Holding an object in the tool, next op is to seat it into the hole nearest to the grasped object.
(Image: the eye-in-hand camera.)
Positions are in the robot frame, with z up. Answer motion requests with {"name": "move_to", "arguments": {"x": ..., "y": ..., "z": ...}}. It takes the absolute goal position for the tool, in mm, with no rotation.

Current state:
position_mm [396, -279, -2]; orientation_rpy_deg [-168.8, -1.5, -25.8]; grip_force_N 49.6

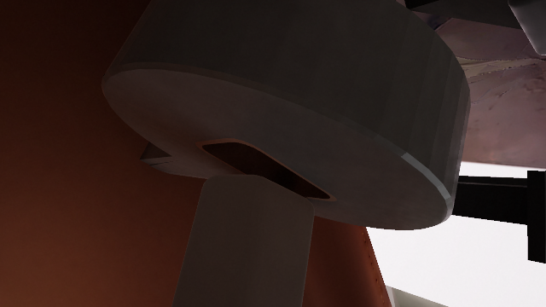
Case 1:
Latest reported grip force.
49.6 N
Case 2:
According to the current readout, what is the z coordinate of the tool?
-2 mm
